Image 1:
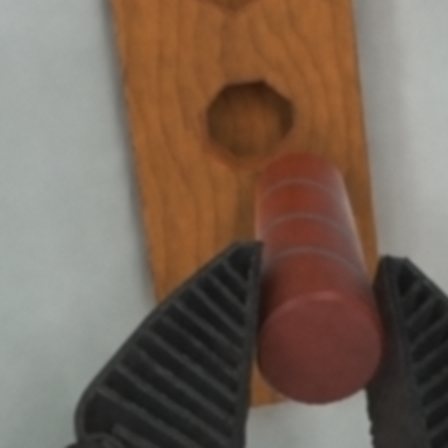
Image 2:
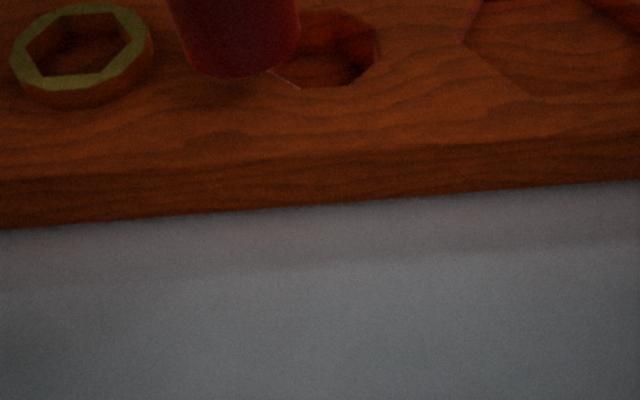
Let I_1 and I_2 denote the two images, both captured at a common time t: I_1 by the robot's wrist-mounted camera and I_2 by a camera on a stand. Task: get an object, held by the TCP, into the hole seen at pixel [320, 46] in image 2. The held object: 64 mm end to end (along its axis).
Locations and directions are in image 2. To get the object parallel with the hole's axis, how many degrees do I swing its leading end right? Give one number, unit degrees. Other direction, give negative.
-6
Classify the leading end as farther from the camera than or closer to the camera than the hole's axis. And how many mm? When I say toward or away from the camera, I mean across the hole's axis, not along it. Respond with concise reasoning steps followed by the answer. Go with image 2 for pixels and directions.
Image 2: leading end at (243,41), hole at (320,46)
Image 1: leading end at (300,192), hole at (249,127)
Let g be the gap along the axis, d the offset away from image 2's camera, and s the offset to the right in image 2
s ≈ -16.5 mm
In image 2 it looks 1.6 mm out along the axis: 0.77 g + 0.64 d + 0.05 s = 1.6
In image 1 it looks 14.5 mm across the axis (right is positive): -0.98 d - 0.2 s = 14.5
Solving: g = 12.6 mm, d = -11.4 mm
So: closer, 11.4 mm
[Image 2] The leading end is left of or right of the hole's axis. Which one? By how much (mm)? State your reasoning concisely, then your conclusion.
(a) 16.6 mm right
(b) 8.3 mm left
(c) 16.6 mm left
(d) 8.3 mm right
Leading end at (243,41), hole at (320,46)
Gap along the axis ≈ 12.6 mm
Pushed straight in, it lands at (251,87)
Its miss has a component of 73.0 px left
Scale that way ≈ 4.41 px/mm
Offset = 73.0 / 4.41 = 16.6 mm
So: c
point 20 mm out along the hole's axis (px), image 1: (248,148)
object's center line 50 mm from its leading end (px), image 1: (314,306)
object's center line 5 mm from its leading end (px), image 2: (237,21)
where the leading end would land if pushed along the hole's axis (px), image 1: (297,176)
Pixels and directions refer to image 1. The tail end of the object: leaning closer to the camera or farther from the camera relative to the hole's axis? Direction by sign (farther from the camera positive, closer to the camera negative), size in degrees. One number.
6
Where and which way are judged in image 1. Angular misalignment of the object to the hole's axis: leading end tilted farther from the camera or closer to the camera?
closer
